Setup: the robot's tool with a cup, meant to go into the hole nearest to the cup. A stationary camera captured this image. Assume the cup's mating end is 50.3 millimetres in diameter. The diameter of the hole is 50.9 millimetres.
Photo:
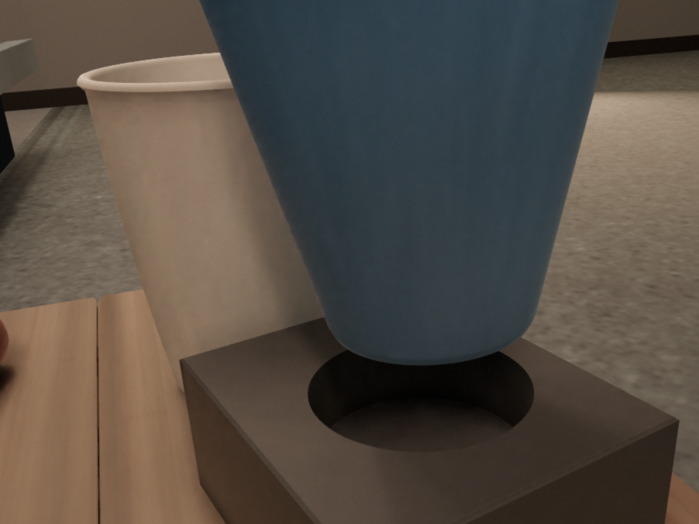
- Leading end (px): (430, 321)
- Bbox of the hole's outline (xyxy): [307, 335, 534, 451]
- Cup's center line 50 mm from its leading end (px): (413, 73)
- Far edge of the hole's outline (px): (419, 335)
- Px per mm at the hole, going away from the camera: 2.2
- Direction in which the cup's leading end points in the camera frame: [0.10, 0.91, 0.39]
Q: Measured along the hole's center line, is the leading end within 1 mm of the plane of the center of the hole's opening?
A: No
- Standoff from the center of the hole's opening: 19 mm
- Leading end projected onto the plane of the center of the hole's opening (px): (431, 401)
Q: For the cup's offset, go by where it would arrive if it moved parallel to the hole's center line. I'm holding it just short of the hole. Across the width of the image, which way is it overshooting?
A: To the right.
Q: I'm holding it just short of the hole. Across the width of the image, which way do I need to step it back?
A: To the left.
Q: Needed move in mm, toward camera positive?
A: -7 mm
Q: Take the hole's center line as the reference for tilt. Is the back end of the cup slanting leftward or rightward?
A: It slants leftward.
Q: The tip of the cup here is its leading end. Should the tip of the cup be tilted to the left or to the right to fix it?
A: The tip should be tilted to the left.
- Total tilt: 2.8 degrees
